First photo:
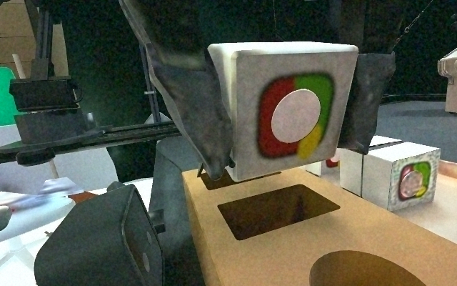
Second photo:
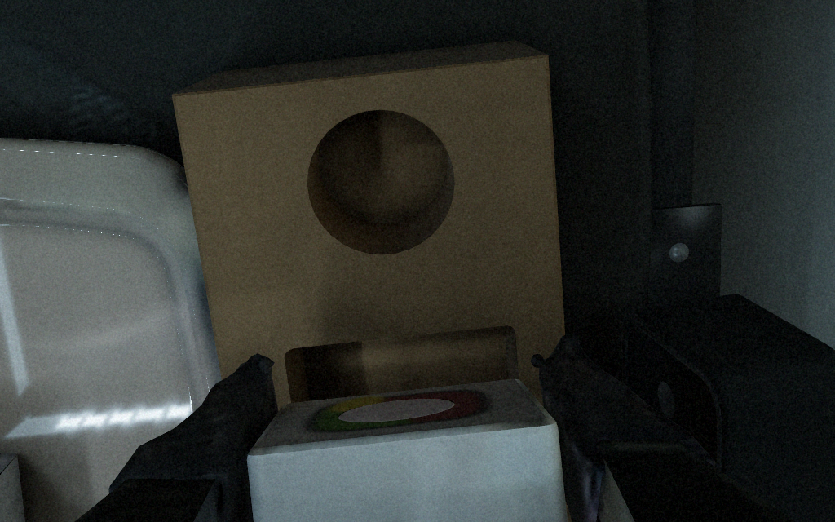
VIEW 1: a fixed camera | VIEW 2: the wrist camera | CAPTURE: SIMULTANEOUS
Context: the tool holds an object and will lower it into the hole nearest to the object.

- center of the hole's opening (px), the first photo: (275,206)
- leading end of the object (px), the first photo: (272,155)
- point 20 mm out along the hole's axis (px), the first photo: (272,156)
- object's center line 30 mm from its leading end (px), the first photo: (279,67)
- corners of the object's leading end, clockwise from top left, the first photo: (213,151), (299,134), (336,159), (233,184)
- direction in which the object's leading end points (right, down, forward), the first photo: [0.03, 0.88, 0.47]
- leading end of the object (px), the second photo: (408,456)
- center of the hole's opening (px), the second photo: (406,400)
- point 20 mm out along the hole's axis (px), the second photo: (407,455)
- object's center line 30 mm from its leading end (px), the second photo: (407,512)
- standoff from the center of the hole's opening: 20.6 mm
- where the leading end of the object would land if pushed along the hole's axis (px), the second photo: (406,400)
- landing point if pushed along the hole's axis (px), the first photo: (275,206)
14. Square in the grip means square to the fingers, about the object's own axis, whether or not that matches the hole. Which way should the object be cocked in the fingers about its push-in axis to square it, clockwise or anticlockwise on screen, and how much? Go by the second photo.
clockwise, 3.2°
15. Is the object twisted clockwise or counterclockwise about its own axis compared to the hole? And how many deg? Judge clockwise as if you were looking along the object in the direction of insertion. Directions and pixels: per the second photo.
0.0°
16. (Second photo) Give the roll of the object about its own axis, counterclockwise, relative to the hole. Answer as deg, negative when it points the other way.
0.0
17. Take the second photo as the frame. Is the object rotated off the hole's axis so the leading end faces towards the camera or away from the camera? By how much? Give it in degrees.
away, 15.3°
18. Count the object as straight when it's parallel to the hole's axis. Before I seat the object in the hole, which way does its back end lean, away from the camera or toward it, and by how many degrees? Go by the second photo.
Toward the camera, by 15.3 degrees.
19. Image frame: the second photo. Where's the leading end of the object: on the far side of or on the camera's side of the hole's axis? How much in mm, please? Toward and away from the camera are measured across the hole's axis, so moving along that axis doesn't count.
camera's side, 0.1 mm
